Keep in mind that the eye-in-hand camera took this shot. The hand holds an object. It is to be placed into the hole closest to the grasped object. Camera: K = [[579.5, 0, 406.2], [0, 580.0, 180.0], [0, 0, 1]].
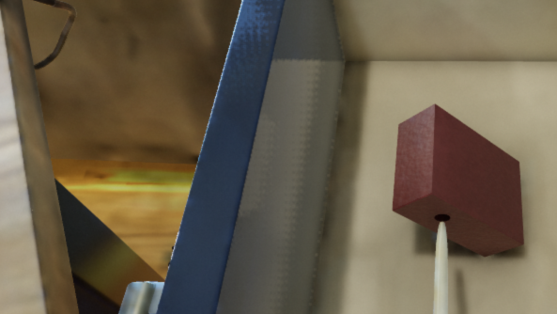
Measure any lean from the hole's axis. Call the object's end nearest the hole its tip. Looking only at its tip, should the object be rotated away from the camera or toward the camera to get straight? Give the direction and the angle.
Toward the camera, 23°

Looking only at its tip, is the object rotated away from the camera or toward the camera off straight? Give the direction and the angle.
Away from the camera, 23°

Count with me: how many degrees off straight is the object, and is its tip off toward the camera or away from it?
23 degrees, away from the camera.

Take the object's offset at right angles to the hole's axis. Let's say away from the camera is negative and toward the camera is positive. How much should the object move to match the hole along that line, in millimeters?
-8.5 mm

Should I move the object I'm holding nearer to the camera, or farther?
I should move it farther.
